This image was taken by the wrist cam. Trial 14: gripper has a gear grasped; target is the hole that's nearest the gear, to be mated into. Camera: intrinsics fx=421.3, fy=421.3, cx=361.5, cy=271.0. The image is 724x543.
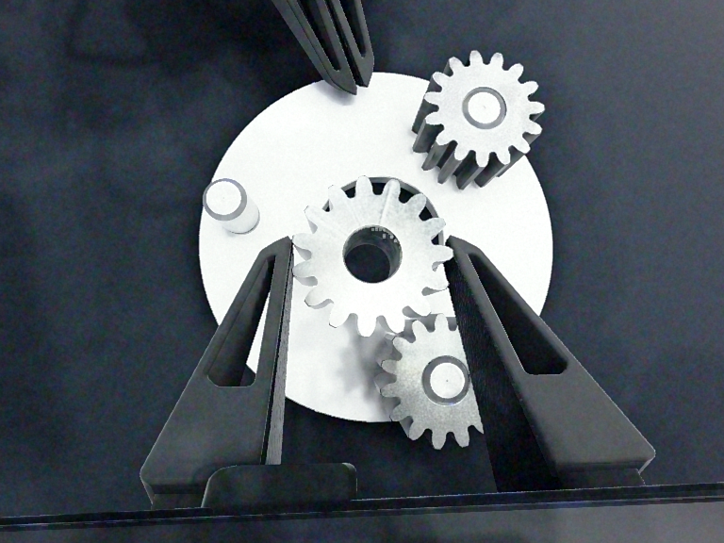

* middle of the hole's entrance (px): x=379, y=239
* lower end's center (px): x=366, y=267
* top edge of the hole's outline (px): x=379, y=175
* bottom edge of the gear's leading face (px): x=366, y=334
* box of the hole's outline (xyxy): [315, 176, 443, 303]
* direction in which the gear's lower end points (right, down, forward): [-0.05, 0.12, 0.99]
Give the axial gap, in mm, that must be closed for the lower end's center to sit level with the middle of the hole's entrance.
Hard to tell when looking along the axis: probably 22 to 40 mm. A look from the side would settle it.
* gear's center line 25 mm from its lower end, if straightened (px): x=372, y=255
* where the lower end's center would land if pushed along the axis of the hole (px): x=362, y=275
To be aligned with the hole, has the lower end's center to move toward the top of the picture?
yes
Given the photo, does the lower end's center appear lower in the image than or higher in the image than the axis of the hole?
lower
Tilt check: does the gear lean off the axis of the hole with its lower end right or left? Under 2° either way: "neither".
neither
